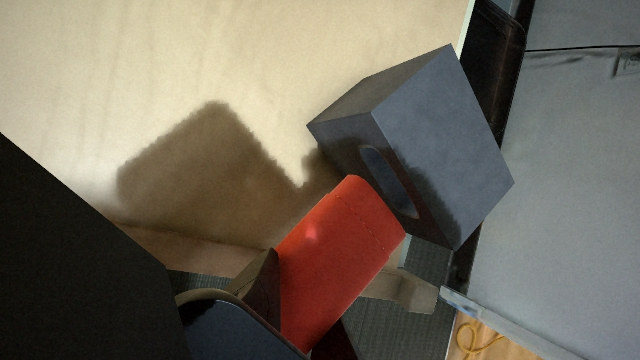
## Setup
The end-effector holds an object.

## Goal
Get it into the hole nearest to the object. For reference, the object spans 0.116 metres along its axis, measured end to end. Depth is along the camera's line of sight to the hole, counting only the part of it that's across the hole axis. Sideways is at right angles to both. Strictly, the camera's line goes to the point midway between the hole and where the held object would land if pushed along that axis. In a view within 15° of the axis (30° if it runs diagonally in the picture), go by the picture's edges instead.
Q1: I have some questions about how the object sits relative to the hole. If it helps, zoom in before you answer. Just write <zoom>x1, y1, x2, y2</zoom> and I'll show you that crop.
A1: <zoom>180, 60, 480, 360</zoom>
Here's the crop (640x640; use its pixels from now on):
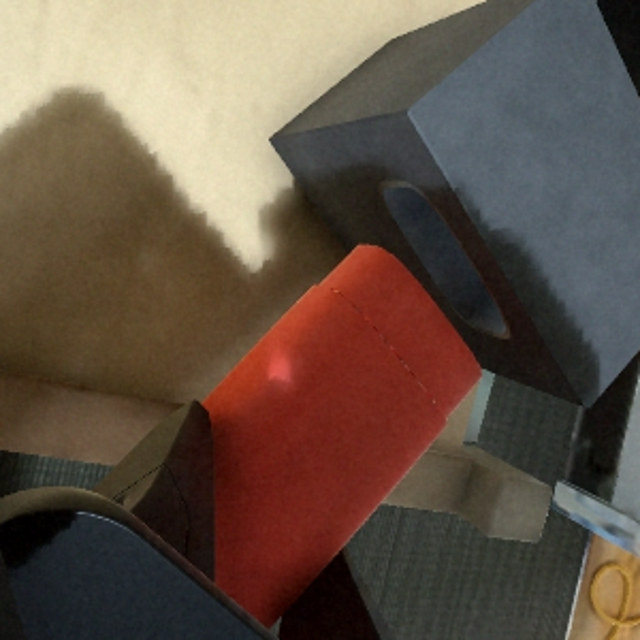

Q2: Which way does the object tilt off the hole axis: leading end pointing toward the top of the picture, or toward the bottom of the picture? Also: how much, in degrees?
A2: Up, 3 degrees

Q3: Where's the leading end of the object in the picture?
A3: (421, 311)

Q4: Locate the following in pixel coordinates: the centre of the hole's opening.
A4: (444, 262)

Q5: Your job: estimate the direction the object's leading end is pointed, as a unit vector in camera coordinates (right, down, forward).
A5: [0.69, -0.68, 0.26]

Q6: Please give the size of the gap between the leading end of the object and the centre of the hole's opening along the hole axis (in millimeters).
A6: 12.8 mm

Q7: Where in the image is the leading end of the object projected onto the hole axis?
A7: (406, 299)

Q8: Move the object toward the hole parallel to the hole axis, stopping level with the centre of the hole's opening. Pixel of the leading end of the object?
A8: (460, 273)

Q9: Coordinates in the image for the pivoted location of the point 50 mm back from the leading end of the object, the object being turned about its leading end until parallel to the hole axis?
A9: (252, 478)
